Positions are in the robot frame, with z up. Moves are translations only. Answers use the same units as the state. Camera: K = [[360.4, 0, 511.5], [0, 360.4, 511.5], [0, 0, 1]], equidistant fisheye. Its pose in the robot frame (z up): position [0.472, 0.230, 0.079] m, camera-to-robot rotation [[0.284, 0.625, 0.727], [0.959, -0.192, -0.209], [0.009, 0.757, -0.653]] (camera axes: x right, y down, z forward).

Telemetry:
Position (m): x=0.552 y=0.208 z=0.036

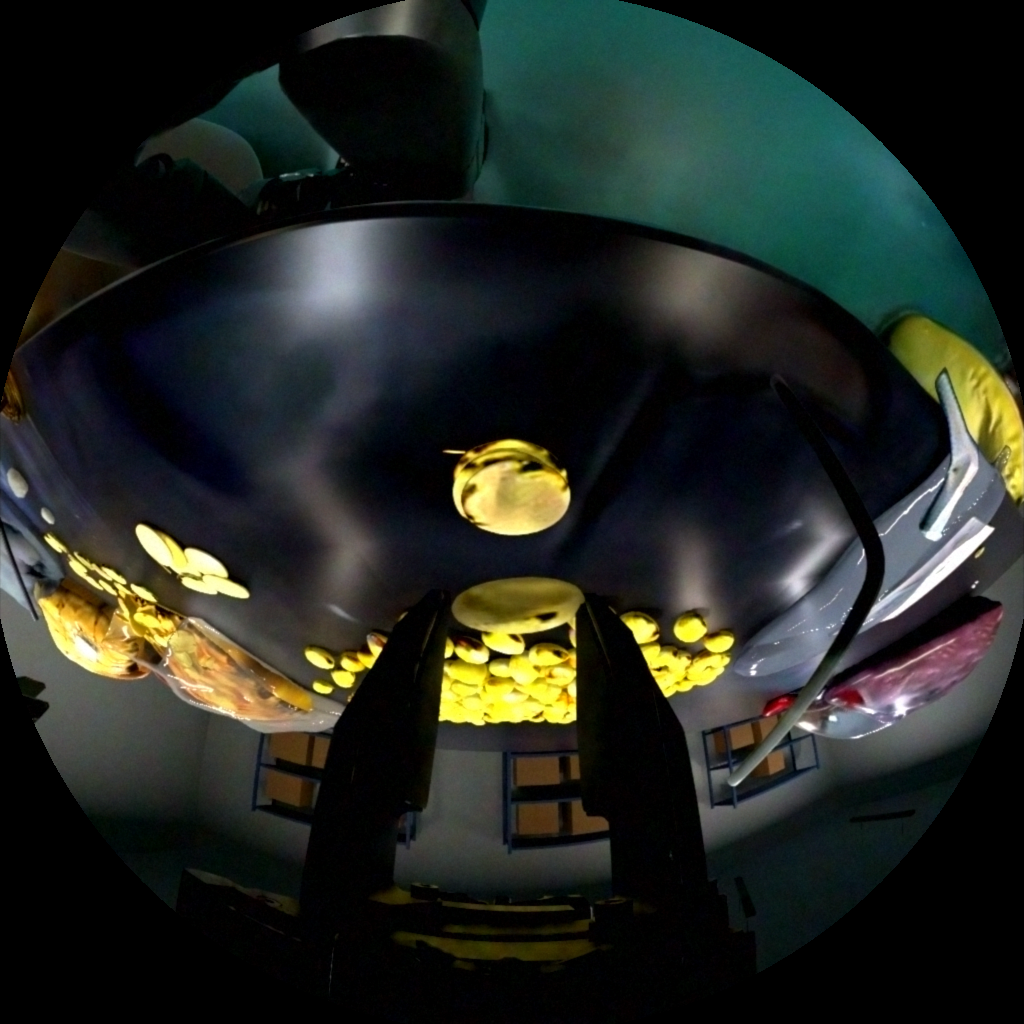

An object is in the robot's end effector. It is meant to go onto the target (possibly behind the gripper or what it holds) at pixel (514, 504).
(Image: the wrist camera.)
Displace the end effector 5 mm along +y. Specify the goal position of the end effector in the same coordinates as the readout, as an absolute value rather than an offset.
x=0.552 y=0.213 z=0.036
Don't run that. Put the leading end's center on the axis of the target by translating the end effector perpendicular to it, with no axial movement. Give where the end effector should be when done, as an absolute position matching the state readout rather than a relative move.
x=0.552 y=0.208 z=0.036
